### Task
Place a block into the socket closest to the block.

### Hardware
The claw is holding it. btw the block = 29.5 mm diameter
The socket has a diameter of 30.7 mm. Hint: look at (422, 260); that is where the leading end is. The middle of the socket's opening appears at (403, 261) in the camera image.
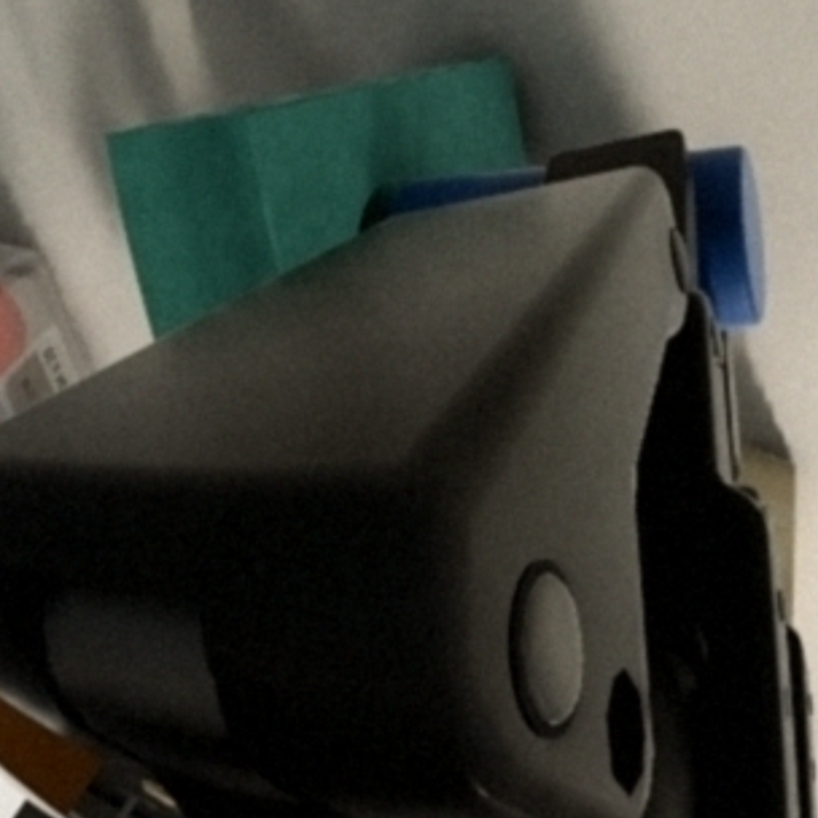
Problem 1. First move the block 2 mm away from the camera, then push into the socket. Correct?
No. That move goes the wrong way. Move the block 2 mm toward the camera. Then slide it straight in.

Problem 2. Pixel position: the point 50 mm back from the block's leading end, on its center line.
(693, 240)

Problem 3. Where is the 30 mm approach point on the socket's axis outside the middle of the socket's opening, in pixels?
(558, 252)

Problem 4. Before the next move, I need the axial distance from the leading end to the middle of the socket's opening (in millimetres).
3 mm

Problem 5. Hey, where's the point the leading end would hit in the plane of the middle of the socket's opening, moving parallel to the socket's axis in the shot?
(409, 261)

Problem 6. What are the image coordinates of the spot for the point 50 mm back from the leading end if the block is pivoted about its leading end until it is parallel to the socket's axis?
(693, 240)
